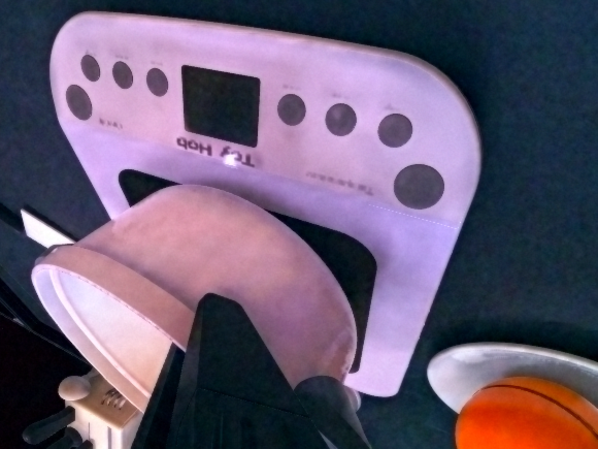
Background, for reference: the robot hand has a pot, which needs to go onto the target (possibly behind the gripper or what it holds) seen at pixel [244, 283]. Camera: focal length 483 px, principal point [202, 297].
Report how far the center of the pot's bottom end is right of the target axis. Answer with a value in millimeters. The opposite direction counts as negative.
0.5
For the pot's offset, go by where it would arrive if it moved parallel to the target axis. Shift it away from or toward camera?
Away
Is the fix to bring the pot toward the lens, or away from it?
Away from the lens, 26.5 mm.
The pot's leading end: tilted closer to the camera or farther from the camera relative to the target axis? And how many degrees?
2° farther
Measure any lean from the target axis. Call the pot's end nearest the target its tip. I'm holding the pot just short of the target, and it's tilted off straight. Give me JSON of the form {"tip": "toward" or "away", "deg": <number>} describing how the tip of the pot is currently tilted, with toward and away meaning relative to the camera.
{"tip": "away", "deg": 2}
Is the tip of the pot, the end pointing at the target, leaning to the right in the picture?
Yes
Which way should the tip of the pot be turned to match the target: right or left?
Left
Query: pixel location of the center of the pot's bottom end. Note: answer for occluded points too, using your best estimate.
[247, 281]
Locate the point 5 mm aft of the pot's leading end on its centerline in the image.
[240, 289]
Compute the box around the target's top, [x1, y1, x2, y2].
[55, 121, 460, 408]
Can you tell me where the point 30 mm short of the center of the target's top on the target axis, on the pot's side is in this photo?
[213, 335]
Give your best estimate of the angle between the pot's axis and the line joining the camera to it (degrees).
62
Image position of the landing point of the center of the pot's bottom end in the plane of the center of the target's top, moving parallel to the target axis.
[260, 260]
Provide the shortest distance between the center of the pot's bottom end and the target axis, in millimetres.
26.5
